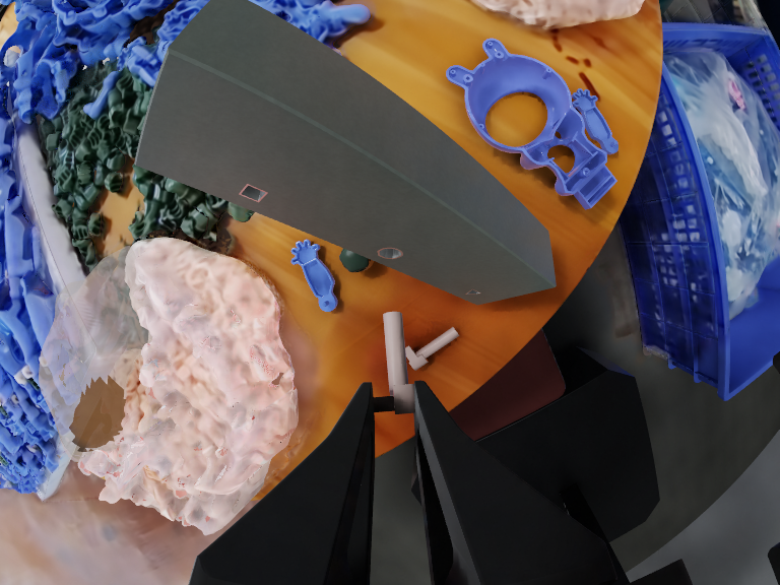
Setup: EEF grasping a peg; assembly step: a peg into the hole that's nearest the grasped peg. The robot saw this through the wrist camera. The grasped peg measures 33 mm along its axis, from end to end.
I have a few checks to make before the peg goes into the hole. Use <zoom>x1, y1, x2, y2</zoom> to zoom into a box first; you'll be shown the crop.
<zoom>310, 230, 510, 430</zoom>
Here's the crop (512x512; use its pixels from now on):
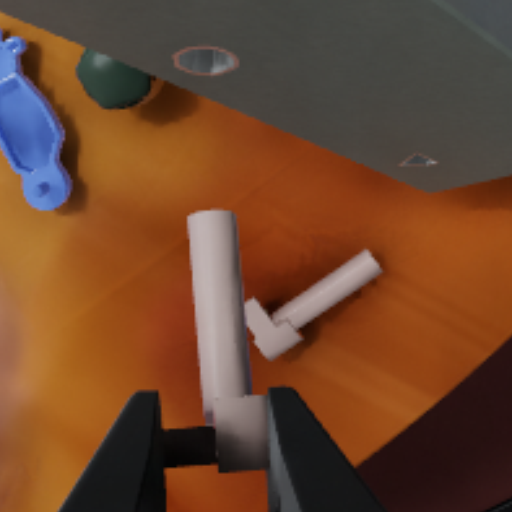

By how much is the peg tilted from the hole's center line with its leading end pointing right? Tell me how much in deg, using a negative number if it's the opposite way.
-7
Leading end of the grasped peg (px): (211, 216)
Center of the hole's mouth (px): (205, 61)
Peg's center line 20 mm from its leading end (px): (224, 371)
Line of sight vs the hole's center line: 64°
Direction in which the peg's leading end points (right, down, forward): [-0.08, -0.95, 0.32]
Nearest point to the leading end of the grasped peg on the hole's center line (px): (196, 220)
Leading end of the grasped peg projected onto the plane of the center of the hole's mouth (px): (219, 54)
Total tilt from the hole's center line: 7°
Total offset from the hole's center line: 3.1 mm
